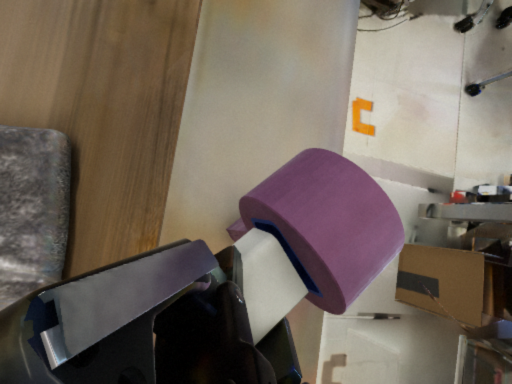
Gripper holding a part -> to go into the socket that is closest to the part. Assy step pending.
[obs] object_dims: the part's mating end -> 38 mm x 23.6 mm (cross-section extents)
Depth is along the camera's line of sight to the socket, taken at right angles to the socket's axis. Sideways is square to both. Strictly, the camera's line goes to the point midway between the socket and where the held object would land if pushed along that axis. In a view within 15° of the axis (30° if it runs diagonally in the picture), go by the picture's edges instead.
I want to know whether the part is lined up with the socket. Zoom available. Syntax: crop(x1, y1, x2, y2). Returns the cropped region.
crop(220, 210, 340, 330)
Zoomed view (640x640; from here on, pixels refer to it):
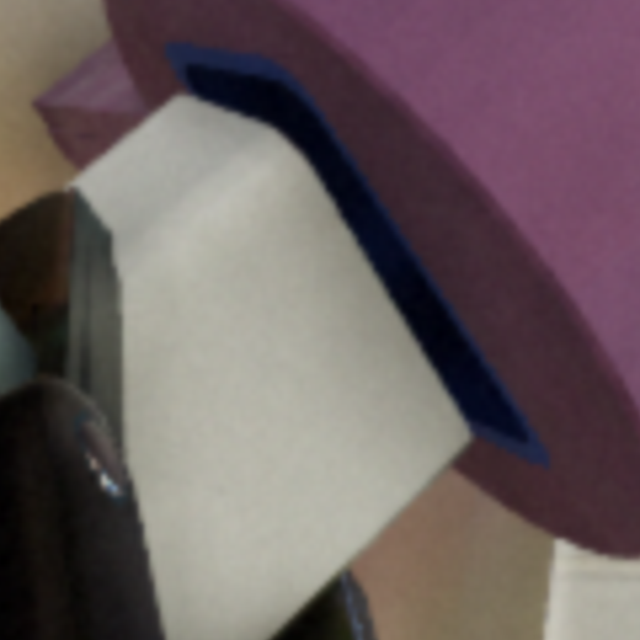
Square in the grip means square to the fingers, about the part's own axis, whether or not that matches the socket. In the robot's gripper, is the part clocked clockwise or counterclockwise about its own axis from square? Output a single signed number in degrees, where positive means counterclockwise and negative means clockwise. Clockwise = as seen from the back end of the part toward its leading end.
-2
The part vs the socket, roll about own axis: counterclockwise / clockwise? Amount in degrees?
clockwise, 6°
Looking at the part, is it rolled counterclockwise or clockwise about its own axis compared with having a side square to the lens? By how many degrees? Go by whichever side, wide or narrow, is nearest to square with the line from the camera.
clockwise, 31°
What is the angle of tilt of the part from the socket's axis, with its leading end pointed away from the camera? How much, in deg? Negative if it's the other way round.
0
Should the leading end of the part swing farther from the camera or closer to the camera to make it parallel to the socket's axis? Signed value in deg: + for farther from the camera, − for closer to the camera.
0
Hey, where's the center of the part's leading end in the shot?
x=328, y=262
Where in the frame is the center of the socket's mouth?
x=348, y=247
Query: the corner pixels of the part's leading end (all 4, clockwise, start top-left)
x=172, y=83, x=290, y=128, x=495, y=453, x=359, y=370
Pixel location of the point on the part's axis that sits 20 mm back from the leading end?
x=165, y=408
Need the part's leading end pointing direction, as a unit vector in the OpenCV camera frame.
[0.75, -0.58, 0.31]
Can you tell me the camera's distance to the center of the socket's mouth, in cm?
15.7 cm
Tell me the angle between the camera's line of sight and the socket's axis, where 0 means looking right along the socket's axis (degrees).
75°
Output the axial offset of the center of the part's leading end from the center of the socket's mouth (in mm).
2 mm
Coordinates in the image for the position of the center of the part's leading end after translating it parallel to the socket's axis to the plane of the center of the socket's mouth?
x=347, y=245
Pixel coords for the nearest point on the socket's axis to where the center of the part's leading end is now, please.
x=330, y=264
